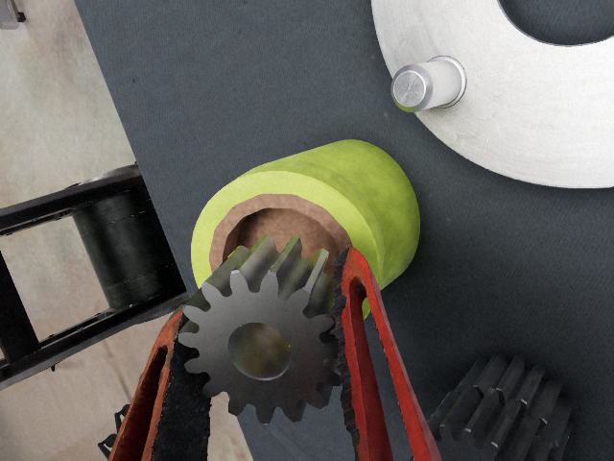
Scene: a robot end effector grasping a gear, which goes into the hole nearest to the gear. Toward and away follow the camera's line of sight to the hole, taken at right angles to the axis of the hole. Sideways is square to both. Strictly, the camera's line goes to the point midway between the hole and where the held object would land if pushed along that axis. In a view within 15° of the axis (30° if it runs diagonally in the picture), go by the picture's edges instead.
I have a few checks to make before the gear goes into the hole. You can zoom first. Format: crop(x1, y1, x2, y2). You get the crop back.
crop(210, 110, 540, 440)
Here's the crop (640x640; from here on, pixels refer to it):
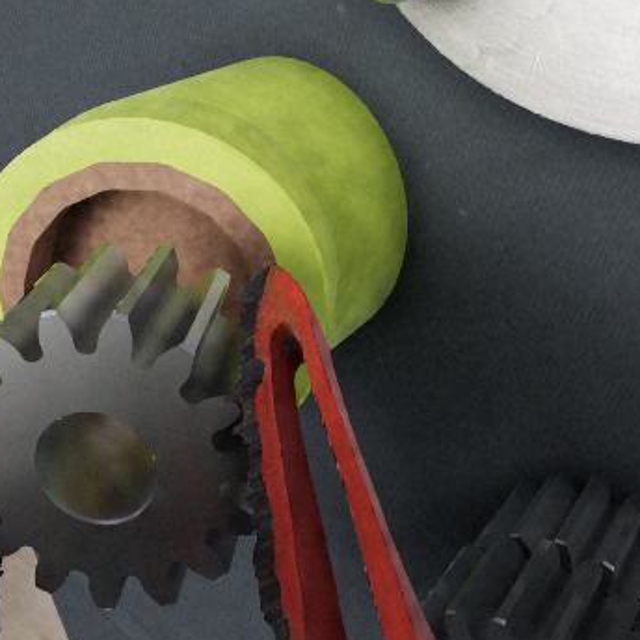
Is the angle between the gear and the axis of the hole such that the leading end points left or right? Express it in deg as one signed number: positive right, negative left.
-0.4
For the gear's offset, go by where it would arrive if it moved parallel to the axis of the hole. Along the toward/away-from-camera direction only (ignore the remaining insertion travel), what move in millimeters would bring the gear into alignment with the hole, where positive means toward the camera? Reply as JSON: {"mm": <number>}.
{"mm": -6.2}
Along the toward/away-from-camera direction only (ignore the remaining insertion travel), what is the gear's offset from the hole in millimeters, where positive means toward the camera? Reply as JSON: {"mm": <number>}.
{"mm": 6.2}
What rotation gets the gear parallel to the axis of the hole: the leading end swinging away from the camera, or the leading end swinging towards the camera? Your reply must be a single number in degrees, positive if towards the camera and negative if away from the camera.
0.3
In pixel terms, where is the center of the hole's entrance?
[138, 305]
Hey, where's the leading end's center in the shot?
[145, 376]
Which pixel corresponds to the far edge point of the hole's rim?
[85, 395]
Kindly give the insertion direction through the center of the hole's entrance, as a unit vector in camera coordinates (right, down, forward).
[0.21, -0.32, 0.92]
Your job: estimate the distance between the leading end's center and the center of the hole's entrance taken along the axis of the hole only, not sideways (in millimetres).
30.0 mm
